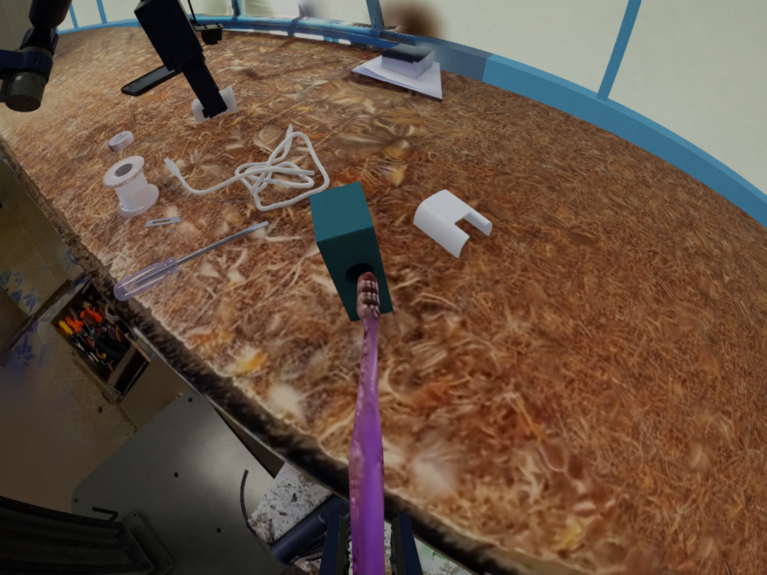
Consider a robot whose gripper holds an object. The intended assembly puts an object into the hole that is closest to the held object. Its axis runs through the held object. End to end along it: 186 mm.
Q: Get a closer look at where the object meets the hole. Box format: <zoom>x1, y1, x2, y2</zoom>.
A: <zoom>290, 220, 420, 350</zoom>
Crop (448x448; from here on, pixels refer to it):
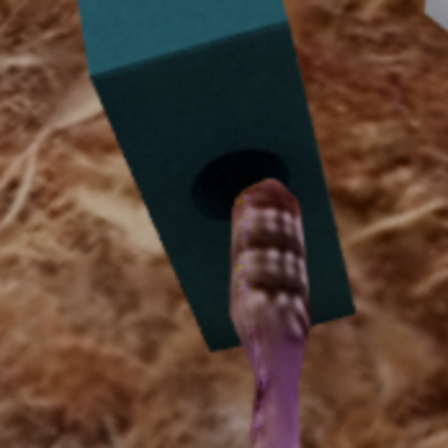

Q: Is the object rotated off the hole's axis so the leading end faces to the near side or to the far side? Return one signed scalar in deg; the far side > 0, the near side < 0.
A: 7

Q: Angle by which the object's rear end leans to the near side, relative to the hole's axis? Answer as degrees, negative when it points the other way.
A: 7

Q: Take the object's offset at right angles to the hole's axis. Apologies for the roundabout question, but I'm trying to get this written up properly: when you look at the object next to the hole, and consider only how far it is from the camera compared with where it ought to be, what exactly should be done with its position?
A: Move it farther from the camera

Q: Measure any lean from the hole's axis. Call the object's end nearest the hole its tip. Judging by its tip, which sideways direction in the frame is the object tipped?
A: Right
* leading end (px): (267, 193)
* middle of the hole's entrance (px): (238, 186)
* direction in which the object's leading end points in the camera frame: [-0.03, -0.76, 0.65]
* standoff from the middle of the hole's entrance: 4.3 mm
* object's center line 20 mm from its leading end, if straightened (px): (292, 290)
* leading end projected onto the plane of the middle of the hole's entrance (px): (262, 174)
